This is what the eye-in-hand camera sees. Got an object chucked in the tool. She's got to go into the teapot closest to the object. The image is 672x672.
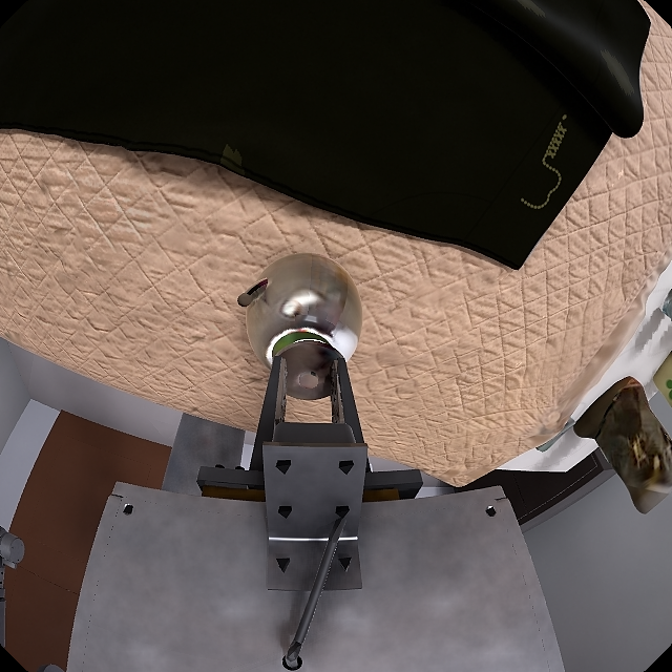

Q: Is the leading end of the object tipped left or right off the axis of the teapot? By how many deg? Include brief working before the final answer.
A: Leading end at [309, 362]
10 mm back along its center line: [309, 373]
If it were straight, that would be at [309, 373]
The difference has a component of 0.0 px right
At about 1.68 px/mm, that's 0.0 / 1.68 = 0.0 mm
Its tail end leans asin(0.0 / 10) = 0° that way
So: 0°
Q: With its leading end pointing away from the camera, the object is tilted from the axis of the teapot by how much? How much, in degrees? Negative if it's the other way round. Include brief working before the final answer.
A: If it were straight, the object would be seen about 43° from end-on
It's seen about 40° from end-on
Its tail end leans 43 - 40 = 3° toward the camera, so its leading end points away from the camera
So: 3
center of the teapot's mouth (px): [302, 356]
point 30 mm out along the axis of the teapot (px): [301, 392]
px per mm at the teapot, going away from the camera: 1.2
